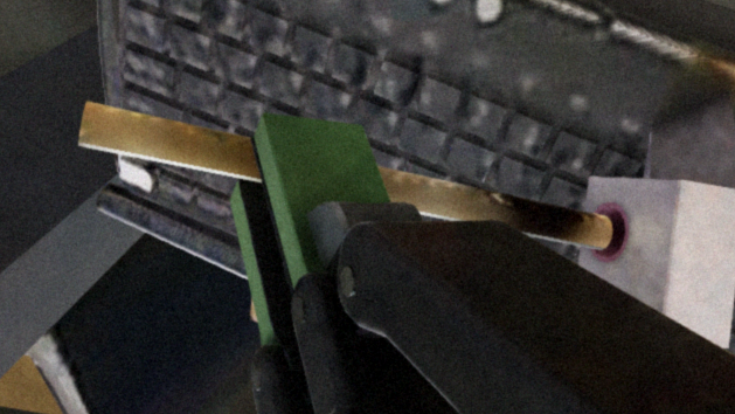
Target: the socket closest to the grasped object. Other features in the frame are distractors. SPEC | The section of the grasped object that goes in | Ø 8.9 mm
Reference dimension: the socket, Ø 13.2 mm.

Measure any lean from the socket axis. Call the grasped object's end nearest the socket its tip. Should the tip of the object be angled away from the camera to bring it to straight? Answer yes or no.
yes
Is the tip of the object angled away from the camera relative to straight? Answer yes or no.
no
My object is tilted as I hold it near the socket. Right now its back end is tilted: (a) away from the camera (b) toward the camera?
a
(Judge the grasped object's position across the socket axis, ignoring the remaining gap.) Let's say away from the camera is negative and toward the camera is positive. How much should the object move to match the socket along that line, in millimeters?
-2.9 mm
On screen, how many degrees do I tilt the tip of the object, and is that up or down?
4°, up
